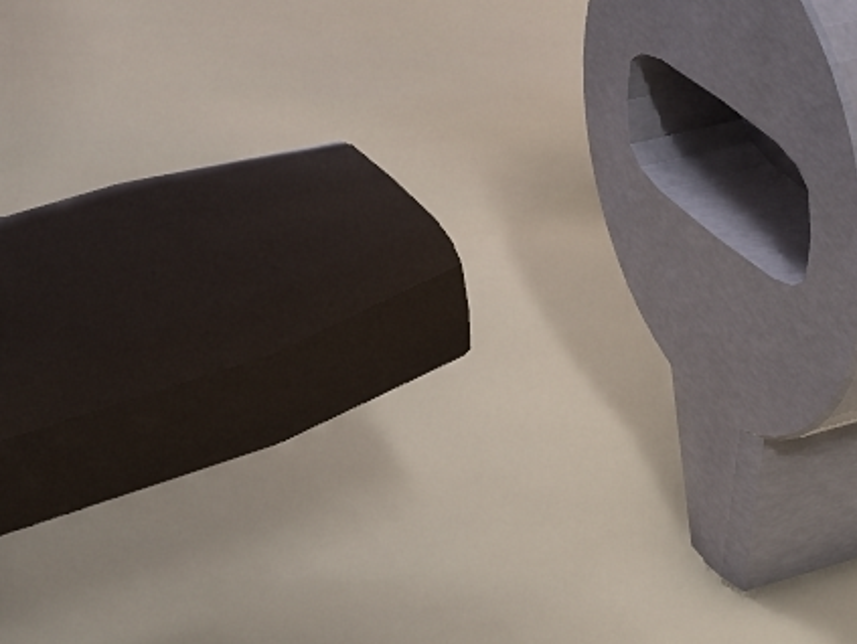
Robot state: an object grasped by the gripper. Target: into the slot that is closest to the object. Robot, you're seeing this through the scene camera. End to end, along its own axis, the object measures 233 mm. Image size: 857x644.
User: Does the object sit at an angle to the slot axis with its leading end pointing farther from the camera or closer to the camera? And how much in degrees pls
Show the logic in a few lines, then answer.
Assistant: Leading end at [404, 244]
30 mm back along its center line: [98, 344]
If it were straight, that would be at [92, 316]
The difference has a component of 2.0 px farther from the camera
At about 3.46 px/mm, that's 2.0 / 3.46 = 0.6 mm
Its back end leans asin(0.6 / 30) = 1° that way, so its leading end points closer to the camera
Final answer: Closer, 1°

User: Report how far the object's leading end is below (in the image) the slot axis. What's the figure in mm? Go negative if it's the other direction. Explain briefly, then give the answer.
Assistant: Leading end at [404, 244], slot at [715, 166]
Gap along the axis ≈ 32.9 mm
Pushed straight in, it lands at [716, 172]
Its miss has a component of 5.8 px down in the image
Scale that way ≈ 10.48 px/mm
Offset = 5.8 / 10.48 = 0.6 mm
Final answer: 0.6

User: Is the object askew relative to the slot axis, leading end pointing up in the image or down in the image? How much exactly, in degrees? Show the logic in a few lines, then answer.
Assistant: Leading end at [404, 244]
30 mm back along its center line: [98, 344]
If it were straight, that would be at [92, 316]
The difference has a component of 28.5 px down in the image
At about 11.47 px/mm, that's 28.5 / 11.47 = 2.5 mm
Its back end leans asin(2.5 / 30) = 5° that way, so its leading end points up in the image
Final answer: Up, 5°
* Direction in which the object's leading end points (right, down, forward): [0.84, -0.30, 0.45]
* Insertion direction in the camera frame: [0.86, -0.22, 0.47]
